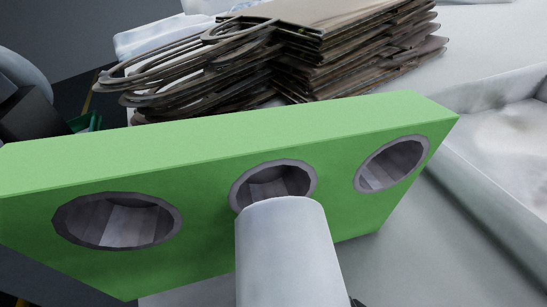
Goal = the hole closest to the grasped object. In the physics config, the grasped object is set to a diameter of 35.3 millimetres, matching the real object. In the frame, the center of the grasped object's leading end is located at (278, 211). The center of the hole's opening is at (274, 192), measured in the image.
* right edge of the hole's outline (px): (311, 180)
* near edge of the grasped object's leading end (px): (271, 196)
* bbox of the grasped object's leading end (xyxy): [237, 194, 320, 223]
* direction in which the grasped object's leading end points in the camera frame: [-0.13, -0.82, 0.56]
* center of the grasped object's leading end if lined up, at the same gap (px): (282, 215)
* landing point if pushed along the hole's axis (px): (271, 187)

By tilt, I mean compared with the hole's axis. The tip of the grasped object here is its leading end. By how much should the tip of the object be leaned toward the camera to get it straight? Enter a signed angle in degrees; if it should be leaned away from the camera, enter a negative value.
-12°

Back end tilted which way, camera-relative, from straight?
Away from the camera.

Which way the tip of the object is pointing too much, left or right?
It points too much to the right.

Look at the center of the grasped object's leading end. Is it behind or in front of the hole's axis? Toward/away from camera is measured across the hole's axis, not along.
in front

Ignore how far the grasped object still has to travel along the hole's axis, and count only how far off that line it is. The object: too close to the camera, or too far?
Too close

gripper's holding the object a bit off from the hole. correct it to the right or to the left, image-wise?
to the right
